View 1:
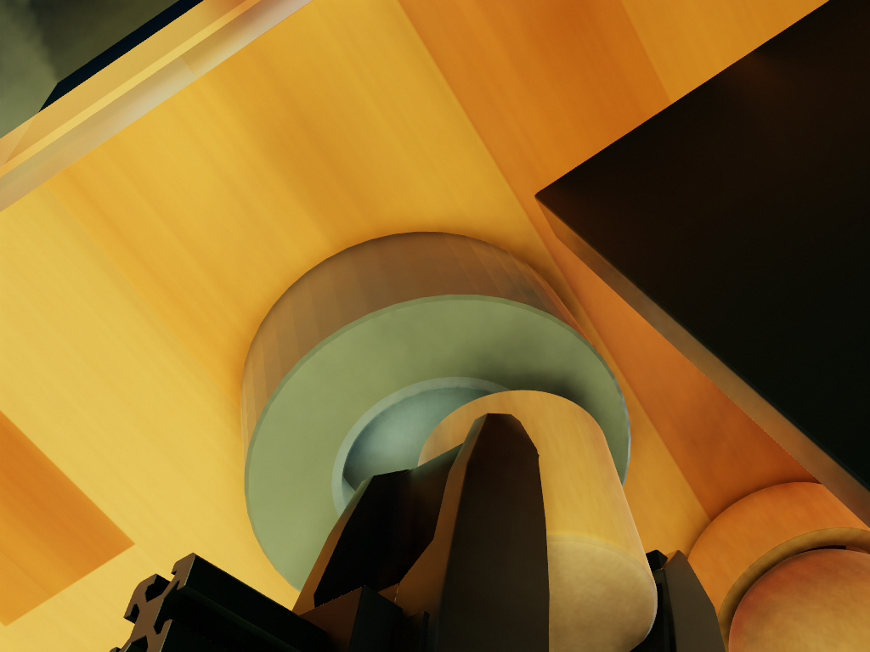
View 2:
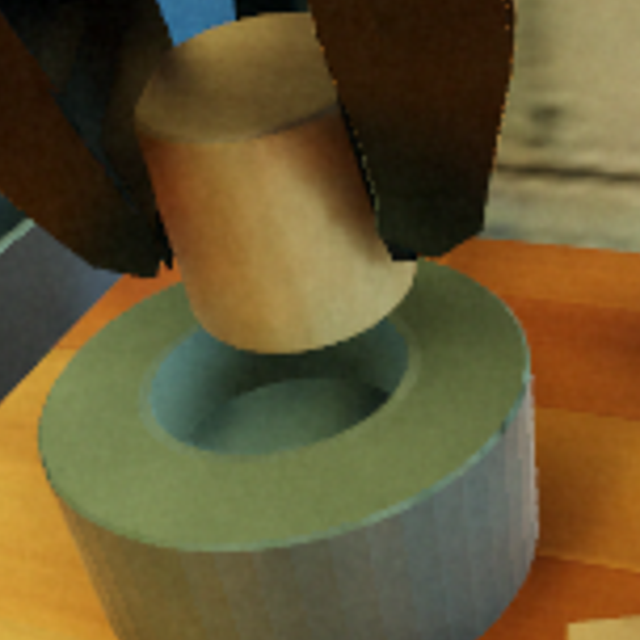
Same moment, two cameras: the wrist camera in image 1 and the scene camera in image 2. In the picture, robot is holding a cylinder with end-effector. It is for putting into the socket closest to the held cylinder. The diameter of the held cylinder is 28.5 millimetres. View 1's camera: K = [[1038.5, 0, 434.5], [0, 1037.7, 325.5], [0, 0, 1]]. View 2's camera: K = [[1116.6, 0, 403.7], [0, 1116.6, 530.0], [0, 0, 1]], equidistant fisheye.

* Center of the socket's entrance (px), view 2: [276, 370]
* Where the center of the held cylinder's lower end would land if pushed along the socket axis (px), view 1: [500, 441]
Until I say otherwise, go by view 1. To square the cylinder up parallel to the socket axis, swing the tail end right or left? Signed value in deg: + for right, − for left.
8.3
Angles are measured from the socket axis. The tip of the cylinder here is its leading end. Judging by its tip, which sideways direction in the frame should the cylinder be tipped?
Left
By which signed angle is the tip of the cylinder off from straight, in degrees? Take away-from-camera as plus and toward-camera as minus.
-4.0°
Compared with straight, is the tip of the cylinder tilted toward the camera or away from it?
The tip is tilted 4.0° toward the camera.
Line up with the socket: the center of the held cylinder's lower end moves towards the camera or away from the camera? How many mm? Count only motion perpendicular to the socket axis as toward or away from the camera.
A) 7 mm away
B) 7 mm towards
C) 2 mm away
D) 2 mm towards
C
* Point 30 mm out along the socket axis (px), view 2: [228, 145]
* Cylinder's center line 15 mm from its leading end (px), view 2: [278, 176]
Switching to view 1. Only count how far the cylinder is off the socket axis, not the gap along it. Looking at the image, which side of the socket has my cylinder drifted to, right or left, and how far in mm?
Right, 10 mm
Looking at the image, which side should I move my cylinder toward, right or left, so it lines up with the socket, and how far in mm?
Left, 10 mm
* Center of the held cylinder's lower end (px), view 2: [302, 274]
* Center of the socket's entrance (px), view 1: [444, 476]
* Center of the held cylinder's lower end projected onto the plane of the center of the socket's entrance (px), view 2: [311, 324]
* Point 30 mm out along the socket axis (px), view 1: [489, 604]
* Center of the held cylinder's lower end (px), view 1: [513, 468]
